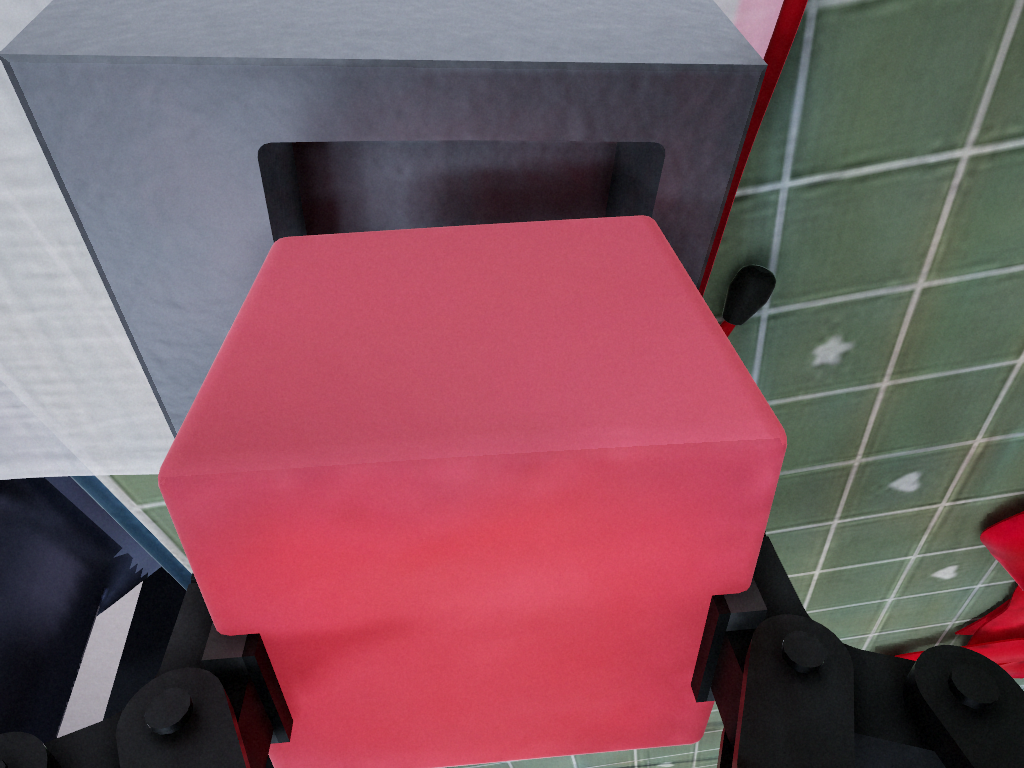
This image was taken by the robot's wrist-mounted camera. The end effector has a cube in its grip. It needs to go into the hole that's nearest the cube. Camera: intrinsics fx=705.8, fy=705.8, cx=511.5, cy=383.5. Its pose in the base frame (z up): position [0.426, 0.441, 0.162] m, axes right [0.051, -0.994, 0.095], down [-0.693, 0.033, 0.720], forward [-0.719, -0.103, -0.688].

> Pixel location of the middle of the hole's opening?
[464, 299]
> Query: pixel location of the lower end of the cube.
[471, 373]
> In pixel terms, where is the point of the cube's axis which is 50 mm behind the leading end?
[484, 554]
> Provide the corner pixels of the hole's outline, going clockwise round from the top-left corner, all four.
[247, 139], [669, 140], [609, 406], [312, 417]
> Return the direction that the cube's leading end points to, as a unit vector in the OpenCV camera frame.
[-0.09, -0.59, 0.80]
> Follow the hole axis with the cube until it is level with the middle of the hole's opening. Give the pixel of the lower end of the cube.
[467, 321]
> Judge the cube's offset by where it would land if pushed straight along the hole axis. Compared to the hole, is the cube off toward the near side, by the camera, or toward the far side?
Toward the far side, 6.7 mm.
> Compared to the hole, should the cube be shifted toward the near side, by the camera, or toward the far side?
Toward the near side, 6.7 mm.
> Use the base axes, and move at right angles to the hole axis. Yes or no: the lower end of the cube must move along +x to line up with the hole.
yes
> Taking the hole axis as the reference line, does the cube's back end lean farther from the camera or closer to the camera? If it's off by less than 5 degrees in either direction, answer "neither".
closer
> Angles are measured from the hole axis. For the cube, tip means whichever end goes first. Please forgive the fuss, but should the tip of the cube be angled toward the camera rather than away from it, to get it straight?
Yes
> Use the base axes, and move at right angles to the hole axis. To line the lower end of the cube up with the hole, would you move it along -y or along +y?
+y
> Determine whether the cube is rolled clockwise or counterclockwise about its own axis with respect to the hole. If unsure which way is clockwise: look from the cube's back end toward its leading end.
counterclockwise
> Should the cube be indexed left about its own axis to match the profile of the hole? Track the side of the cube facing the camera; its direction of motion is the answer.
no
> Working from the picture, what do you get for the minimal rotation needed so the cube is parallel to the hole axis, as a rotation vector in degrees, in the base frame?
[1, -10, 0]
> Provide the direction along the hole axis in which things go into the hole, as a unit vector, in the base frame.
[0.00, 0.00, -1.00]
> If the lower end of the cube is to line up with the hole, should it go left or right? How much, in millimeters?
left, 0.2 mm
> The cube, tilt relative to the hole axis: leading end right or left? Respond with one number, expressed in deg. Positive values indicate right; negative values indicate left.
0.1
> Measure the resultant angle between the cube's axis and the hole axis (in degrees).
10.0 degrees
